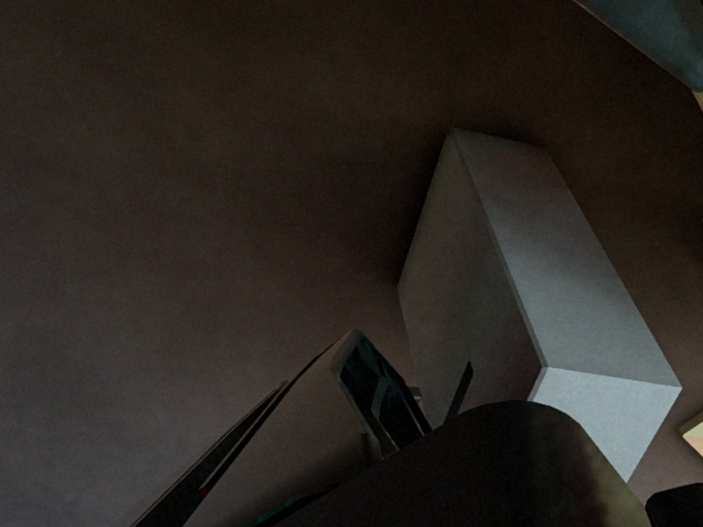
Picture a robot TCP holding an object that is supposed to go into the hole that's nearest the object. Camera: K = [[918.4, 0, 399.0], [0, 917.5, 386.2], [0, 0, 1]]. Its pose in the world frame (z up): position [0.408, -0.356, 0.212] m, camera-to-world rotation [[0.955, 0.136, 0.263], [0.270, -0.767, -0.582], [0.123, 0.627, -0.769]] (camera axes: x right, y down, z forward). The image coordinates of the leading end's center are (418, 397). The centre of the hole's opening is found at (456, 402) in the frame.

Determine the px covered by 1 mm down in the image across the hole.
6.0
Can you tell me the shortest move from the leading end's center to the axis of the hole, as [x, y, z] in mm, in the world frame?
[0.0, 0.2, 0.2]
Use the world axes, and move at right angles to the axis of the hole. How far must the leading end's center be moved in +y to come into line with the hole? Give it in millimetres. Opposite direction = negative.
0.2
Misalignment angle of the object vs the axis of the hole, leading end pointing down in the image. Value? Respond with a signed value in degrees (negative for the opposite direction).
-6
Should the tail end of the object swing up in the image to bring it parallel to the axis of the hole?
yes
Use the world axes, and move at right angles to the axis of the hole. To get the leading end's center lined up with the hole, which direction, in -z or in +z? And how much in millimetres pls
+z, 0.2 mm
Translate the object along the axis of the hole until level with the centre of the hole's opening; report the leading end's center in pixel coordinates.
(456, 402)
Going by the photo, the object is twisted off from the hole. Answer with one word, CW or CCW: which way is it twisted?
CW
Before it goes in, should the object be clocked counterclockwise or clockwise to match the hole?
counterclockwise
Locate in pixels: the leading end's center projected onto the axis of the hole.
(418, 397)
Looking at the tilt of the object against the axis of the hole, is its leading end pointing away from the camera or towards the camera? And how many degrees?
away, 13°
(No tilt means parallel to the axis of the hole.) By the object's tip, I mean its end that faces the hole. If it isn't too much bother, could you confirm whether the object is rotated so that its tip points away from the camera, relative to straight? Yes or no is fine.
Yes
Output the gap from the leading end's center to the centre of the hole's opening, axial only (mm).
6.8 mm
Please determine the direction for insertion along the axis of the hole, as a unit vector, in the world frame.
[1.00, 0.00, 0.00]
